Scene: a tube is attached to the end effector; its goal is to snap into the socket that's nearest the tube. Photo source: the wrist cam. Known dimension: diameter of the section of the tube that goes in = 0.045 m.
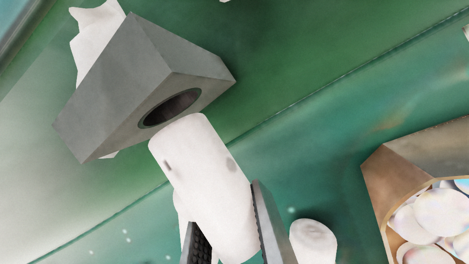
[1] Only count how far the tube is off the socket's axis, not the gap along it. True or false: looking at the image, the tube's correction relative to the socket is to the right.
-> True
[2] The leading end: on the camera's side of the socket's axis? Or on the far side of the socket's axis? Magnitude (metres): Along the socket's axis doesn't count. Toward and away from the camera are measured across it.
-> Unclear from this view: somewhere between 0.0140 m to the camera's side and 0.0020 m to the camera's side. I'd look again from closer, or from another side.
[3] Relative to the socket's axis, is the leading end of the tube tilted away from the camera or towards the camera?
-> Away
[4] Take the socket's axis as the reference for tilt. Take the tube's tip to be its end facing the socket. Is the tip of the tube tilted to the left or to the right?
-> The tip is tilted to the right.
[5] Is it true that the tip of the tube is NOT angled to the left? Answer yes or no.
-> yes
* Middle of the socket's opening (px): (172, 109)
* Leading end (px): (176, 128)
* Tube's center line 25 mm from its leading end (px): (195, 157)
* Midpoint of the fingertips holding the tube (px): (229, 203)
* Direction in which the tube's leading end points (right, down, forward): [-0.56, -0.83, 0.03]
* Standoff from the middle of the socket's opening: 0.0148 m
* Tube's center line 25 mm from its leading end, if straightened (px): (196, 156)
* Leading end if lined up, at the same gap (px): (183, 125)
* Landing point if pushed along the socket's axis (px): (164, 111)
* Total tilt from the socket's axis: 5 degrees
